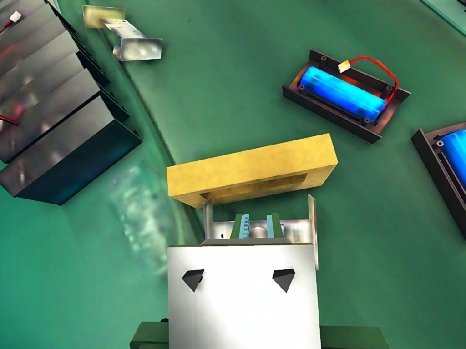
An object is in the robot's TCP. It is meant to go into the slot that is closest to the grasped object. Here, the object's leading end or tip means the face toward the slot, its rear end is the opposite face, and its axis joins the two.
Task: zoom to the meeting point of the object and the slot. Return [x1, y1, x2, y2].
[140, 80, 360, 300]
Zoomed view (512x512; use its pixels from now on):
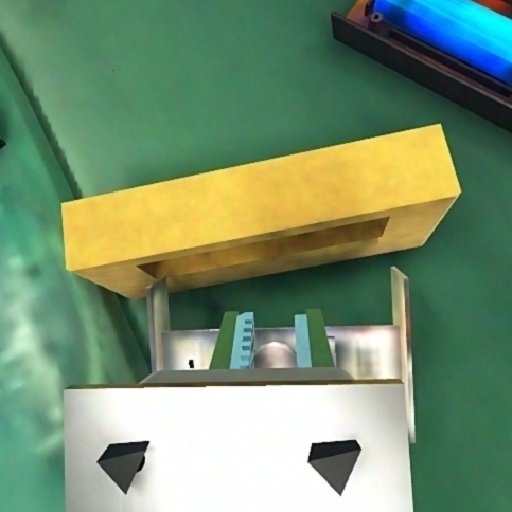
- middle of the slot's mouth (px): (263,250)
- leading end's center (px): (274,276)
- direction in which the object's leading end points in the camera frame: [-0.06, -1.00, -0.06]
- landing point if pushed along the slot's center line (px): (268,247)
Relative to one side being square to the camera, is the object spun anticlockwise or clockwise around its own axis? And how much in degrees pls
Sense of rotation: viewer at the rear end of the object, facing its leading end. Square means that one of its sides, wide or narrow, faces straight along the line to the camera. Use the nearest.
anticlockwise, 2.6 degrees
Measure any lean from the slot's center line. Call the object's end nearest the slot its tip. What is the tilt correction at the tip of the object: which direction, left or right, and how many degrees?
Left, 7.2°
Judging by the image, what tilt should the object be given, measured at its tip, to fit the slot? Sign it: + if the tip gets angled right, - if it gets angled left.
-7.2°
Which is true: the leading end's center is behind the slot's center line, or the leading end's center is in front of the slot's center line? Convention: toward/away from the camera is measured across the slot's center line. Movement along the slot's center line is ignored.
in front
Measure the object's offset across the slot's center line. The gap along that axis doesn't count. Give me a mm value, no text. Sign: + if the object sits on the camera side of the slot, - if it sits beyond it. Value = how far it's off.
3.1
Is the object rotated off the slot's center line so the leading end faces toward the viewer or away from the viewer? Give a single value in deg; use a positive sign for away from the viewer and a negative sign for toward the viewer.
-20.8
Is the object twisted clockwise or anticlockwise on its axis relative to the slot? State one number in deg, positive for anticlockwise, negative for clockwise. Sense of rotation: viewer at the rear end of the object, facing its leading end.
0.2
